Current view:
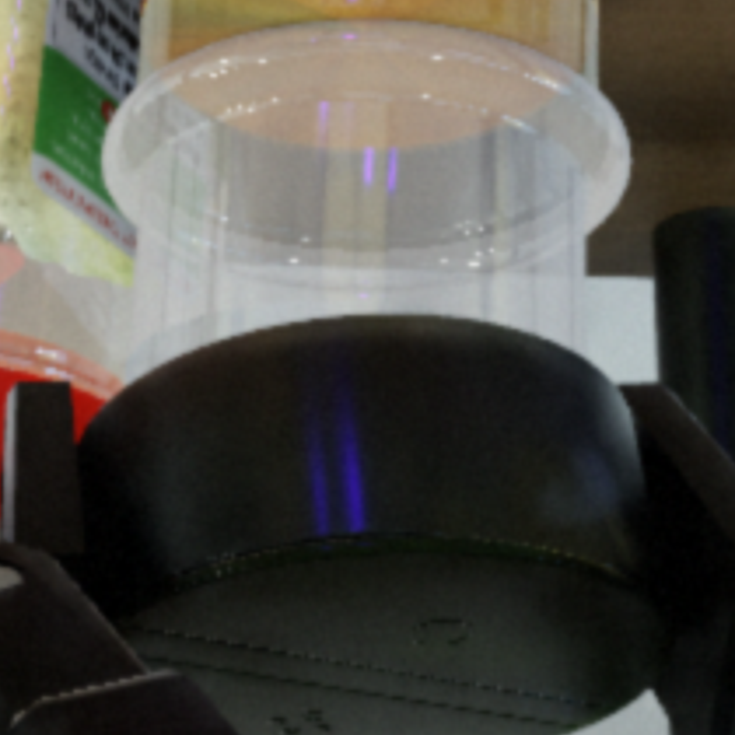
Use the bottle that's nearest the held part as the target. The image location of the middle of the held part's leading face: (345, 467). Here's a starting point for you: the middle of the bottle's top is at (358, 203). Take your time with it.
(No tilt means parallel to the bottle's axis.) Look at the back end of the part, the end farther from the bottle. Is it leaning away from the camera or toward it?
Toward it
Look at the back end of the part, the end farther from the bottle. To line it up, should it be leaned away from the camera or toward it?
Away
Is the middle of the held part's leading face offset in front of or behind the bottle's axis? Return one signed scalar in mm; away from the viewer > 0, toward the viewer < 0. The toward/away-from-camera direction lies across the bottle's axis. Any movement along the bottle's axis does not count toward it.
0.3
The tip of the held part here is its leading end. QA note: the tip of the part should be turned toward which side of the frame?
Right
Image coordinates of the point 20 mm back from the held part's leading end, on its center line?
(365, 654)
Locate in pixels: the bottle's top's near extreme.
(363, 74)
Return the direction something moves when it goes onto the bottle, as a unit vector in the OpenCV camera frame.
[0.09, -0.94, 0.32]
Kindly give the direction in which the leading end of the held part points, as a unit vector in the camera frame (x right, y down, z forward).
[0.00, -0.85, 0.52]
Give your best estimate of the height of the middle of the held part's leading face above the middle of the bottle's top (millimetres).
29.0 mm
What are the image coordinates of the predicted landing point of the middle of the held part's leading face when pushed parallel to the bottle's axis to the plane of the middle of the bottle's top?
(354, 204)
